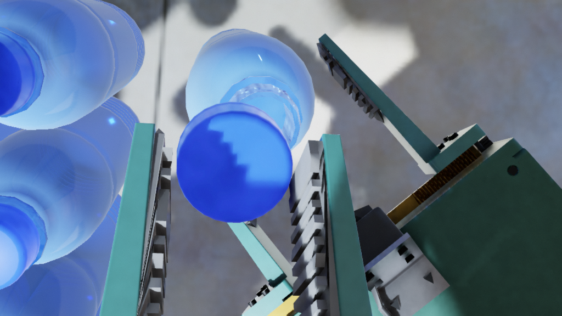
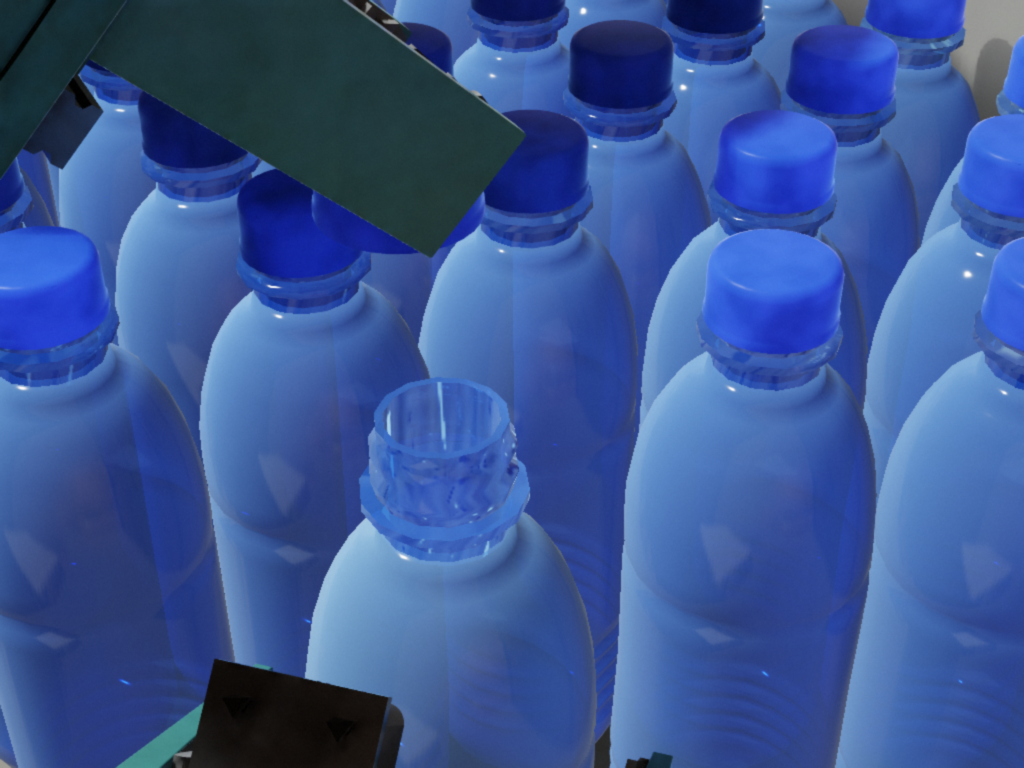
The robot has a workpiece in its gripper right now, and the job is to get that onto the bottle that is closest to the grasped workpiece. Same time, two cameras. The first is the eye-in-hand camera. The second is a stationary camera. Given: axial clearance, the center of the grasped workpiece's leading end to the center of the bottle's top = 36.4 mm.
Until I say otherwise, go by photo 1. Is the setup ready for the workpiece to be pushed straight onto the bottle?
Not yet. Shift the workpiece 11.8 mm to the right. Then push it straight on.

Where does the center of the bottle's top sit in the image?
[264, 127]

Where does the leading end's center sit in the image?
[232, 156]

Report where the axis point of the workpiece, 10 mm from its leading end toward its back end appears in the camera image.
[235, 166]

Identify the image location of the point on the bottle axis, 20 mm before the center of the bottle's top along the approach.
[270, 141]

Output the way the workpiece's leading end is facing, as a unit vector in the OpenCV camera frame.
[-0.15, -0.24, 0.96]

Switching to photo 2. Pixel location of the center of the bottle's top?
[442, 416]

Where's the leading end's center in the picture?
[398, 209]

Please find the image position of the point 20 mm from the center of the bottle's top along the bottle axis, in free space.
[438, 322]

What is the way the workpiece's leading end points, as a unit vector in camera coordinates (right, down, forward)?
[-0.02, 0.81, 0.59]

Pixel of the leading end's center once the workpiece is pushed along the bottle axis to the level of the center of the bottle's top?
[407, 384]

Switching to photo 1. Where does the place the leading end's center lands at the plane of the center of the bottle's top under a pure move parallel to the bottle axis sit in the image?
[228, 128]
